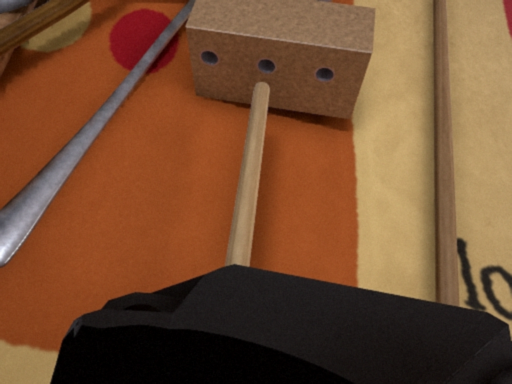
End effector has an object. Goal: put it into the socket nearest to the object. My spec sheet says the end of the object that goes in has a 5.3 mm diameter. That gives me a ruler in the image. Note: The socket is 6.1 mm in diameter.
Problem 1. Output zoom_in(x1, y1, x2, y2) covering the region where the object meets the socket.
zoom_in(150, 10, 320, 180)
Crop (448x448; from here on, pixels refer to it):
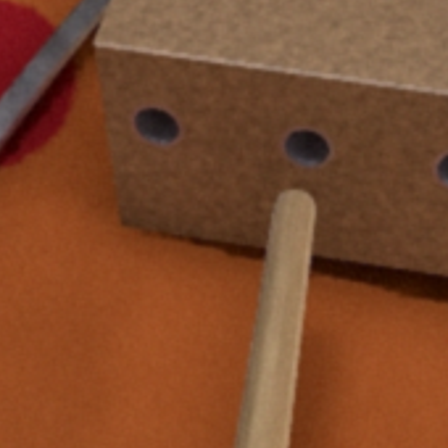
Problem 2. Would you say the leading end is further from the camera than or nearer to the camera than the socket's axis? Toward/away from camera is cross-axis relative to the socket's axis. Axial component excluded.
Nearer
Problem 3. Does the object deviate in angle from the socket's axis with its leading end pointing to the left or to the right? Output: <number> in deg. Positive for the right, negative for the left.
-4.0
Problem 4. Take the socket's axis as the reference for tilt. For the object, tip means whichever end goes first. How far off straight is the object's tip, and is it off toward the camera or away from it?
2.0°, away from the camera
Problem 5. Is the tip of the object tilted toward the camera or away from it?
away
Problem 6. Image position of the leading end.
[295, 201]
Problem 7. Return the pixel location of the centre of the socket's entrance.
[306, 148]
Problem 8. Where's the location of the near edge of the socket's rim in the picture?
[311, 131]
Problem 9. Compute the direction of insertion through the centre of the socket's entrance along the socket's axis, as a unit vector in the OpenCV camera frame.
[0.18, -0.85, 0.50]
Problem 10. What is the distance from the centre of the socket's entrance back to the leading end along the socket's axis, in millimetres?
14.3 mm
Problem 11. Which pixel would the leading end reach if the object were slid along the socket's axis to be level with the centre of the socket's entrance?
[314, 122]
